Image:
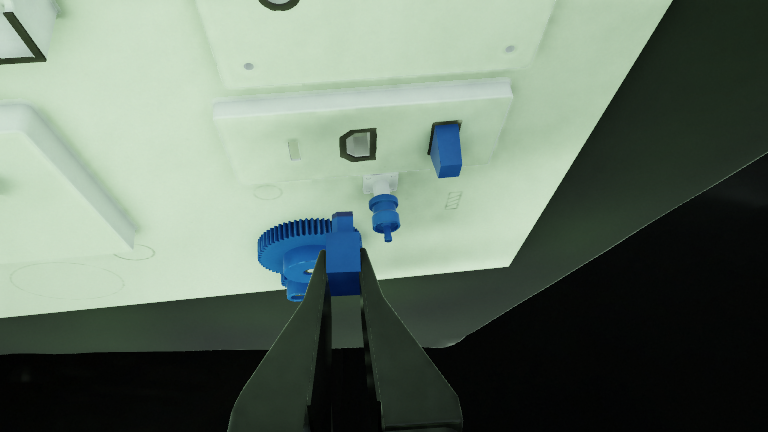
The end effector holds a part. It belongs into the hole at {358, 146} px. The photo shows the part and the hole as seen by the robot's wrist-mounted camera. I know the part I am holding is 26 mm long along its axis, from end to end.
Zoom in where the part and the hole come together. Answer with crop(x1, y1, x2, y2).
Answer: crop(190, 80, 460, 350)
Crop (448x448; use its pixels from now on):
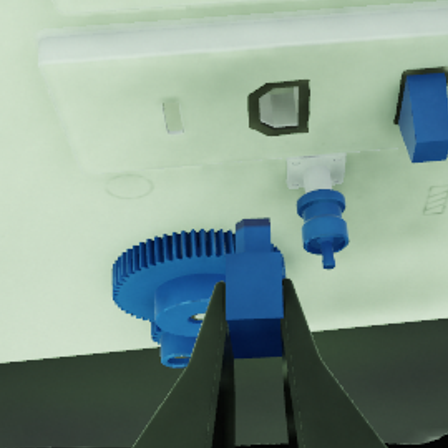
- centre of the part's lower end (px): (253, 237)
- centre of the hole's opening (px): (279, 109)
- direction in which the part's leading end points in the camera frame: [-0.06, -0.85, 0.52]
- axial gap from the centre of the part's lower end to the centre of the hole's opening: 36 mm
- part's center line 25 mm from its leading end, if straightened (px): (262, 336)
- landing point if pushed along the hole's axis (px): (241, 111)
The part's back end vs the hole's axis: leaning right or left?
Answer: left
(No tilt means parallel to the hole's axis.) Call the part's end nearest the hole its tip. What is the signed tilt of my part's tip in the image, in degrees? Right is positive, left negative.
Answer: 3°
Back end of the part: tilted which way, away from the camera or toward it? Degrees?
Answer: Toward the camera, 4°
